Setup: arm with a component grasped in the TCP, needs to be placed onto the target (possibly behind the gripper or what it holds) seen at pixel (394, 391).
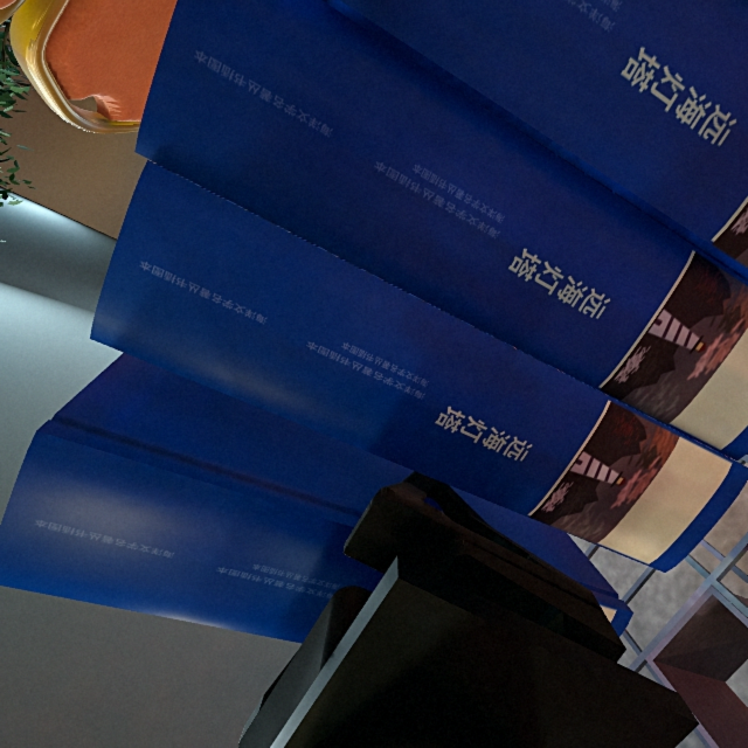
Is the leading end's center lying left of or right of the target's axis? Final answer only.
left
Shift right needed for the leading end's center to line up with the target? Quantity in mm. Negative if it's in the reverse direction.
1.7
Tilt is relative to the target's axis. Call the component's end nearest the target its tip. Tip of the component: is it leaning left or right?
Right.
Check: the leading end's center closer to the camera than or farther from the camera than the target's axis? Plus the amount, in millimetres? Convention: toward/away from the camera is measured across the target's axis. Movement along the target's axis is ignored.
closer, 11.7 mm
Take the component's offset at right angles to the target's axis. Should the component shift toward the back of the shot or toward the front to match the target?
Toward the back
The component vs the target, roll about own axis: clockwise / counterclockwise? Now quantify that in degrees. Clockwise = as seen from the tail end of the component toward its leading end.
clockwise, 6.2°
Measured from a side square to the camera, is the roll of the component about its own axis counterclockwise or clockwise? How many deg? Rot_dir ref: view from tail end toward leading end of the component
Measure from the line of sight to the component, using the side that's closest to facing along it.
clockwise, 23.3°
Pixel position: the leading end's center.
[371, 428]
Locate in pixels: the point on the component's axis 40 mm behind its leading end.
[333, 492]
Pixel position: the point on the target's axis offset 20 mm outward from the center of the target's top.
[376, 425]
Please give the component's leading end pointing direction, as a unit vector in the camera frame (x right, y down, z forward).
[0.47, -0.84, -0.25]
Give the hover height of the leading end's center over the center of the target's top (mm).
18.4 mm
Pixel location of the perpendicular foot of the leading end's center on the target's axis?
[378, 422]
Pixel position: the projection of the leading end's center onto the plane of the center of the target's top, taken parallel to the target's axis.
[388, 396]
